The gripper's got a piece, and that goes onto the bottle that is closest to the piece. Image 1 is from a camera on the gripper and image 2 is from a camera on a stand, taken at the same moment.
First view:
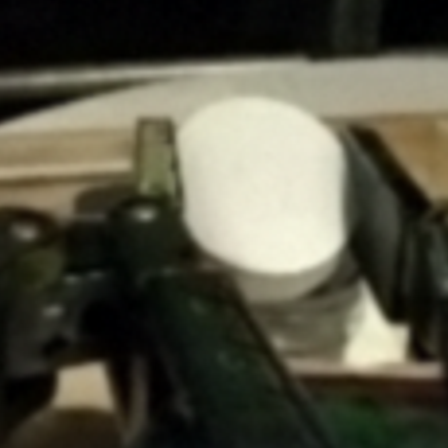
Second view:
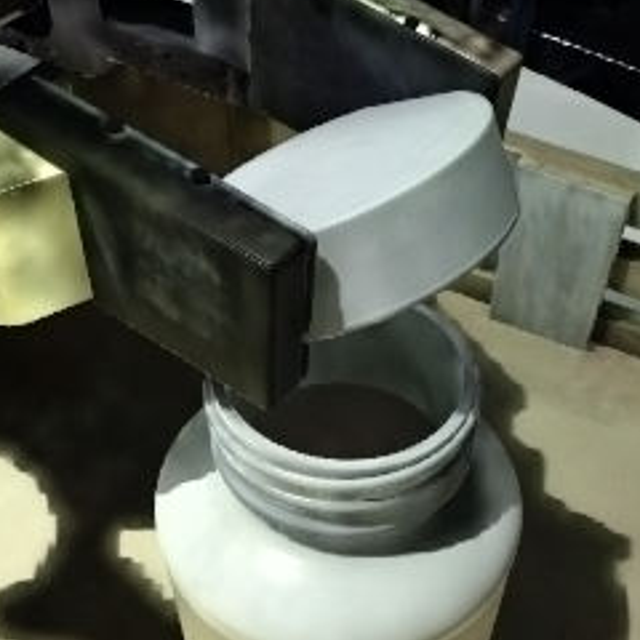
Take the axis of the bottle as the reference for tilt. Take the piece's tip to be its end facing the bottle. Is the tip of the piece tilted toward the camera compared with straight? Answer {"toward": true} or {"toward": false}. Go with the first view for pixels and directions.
{"toward": false}
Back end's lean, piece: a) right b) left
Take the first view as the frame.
a
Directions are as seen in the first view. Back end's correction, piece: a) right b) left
b
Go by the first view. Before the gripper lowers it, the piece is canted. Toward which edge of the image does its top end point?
Right
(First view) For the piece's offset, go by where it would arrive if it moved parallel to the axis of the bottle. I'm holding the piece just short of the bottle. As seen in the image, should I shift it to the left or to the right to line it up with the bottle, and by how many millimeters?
To the right, 7.2 mm
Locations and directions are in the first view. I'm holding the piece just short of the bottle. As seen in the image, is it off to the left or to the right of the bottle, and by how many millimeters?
To the left, 7.2 mm
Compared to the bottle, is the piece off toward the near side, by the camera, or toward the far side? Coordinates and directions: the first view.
Toward the near side, 4.8 mm.
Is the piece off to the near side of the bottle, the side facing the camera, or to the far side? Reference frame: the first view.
near
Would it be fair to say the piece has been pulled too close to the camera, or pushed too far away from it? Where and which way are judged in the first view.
pulled
